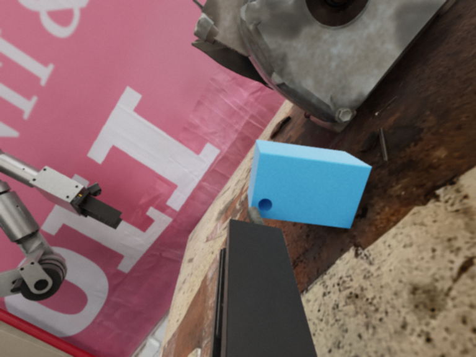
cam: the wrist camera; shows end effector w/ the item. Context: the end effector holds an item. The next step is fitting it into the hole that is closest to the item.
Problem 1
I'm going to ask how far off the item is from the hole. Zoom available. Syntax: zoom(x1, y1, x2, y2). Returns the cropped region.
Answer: zoom(190, 170, 290, 270)
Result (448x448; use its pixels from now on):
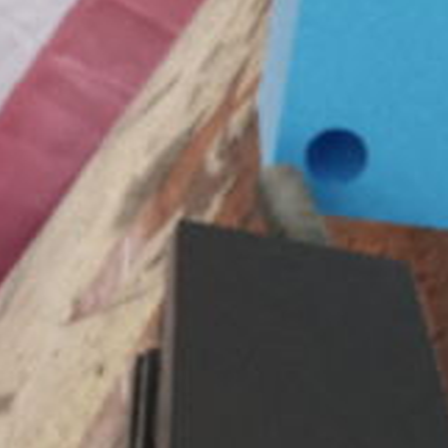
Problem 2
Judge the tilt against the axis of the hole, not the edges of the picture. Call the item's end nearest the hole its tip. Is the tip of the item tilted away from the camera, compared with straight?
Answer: No
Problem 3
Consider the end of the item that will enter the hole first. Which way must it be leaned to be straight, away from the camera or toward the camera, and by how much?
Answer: Away from the camera, 12.8°
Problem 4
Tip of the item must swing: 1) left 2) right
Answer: 2
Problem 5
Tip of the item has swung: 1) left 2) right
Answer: 1
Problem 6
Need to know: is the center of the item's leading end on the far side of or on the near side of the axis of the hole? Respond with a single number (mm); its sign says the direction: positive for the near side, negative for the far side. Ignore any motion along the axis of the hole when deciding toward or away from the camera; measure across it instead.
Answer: -0.5
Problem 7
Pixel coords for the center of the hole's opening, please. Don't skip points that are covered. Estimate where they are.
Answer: (336, 156)
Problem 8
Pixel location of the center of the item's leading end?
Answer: (278, 183)
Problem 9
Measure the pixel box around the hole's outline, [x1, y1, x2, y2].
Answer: [304, 128, 367, 184]
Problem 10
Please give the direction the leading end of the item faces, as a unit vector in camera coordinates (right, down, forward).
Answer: [-0.20, -0.51, 0.84]
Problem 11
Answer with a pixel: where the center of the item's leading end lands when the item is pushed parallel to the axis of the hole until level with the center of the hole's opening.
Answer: (277, 168)
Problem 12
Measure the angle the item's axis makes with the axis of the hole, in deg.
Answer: 16.2
